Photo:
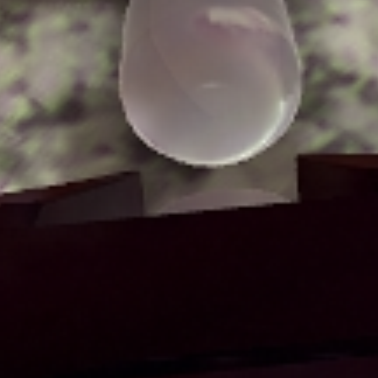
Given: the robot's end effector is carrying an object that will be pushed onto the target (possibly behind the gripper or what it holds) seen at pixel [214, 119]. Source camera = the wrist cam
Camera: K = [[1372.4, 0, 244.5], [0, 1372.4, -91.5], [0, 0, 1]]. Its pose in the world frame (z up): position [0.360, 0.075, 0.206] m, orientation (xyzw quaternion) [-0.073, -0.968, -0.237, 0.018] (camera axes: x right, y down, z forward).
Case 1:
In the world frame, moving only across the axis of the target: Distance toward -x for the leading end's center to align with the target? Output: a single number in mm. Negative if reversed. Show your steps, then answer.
Move to the right ≈ -0.1 mm, along [-1.00, 0.07, 0.00]
Move further from the camera ≈ 0.2 mm, along [0.07, 1.00, 0.00]
x: -0.1 × -1.0 + 0.2 × 0.07 = 0.1 mm
Final answer: -0.1
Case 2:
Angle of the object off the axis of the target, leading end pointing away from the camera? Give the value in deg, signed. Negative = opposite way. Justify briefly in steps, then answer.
If it were straight, the object would be seen about 40° from end-on
It's seen about 62° from end-on
Its rear end leans 62 - 40 = 22° further from the camera, so its leading end points nearer to the camera
Final answer: -22
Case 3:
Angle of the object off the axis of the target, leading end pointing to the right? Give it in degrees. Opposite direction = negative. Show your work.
Leading end at (224, 226)
10 mm back along its center line: (230, 293)
If it were straight, that would be at (228, 276)
The difference has a component of 0.2 px to the right
At about 7.49 px/mm, that's 0.2 / 7.49 = 0.0 mm
Its rear end leans asin(0.0 / 10) = 0° that way
Final answer: 0
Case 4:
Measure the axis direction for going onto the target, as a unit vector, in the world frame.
[0.00, 0.00, -1.00]
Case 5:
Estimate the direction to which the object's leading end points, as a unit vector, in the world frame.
[-0.02, -0.37, -0.93]
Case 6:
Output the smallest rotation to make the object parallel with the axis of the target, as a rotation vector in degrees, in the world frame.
[22, -1, 0]
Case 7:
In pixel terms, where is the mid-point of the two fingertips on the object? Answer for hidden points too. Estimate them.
(222, 208)
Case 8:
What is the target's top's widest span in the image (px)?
109 px
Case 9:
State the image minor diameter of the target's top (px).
89 px
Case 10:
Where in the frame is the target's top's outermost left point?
(159, 124)
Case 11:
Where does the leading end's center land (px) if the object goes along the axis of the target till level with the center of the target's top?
(215, 118)
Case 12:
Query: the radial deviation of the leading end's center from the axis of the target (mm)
0.2 mm
